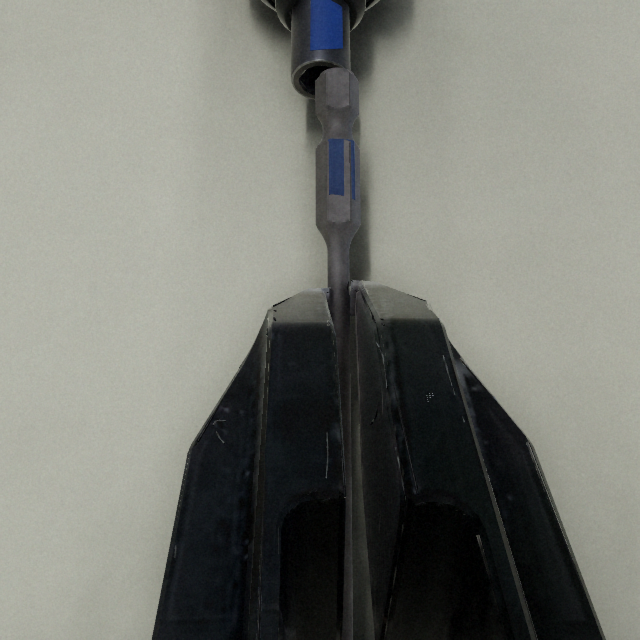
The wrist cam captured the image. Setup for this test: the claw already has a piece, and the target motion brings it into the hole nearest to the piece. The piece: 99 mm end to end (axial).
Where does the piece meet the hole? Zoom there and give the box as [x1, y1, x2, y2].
[140, 0, 460, 320]
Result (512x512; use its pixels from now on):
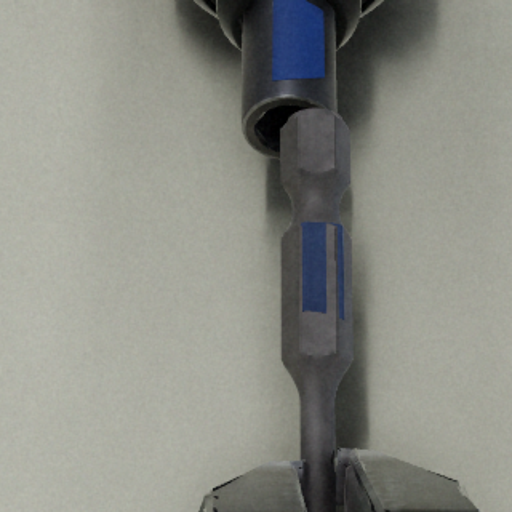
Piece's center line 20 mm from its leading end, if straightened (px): [317, 289]
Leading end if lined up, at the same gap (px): [289, 154]
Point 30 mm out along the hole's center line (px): [289, 378]
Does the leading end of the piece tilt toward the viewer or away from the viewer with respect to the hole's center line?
Toward
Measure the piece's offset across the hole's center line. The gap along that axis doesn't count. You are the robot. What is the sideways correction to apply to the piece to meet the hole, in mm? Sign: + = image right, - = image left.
-2.7 mm
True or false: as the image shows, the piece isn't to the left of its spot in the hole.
True
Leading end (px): [315, 120]
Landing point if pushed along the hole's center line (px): [315, 95]
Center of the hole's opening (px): [289, 129]
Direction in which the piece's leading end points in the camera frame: [0.00, -0.99, 0.16]
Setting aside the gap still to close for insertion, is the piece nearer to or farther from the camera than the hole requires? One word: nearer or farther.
nearer
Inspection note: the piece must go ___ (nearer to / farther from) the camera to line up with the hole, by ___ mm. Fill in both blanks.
Farther from, 5.1 mm
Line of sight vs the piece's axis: 61.6°
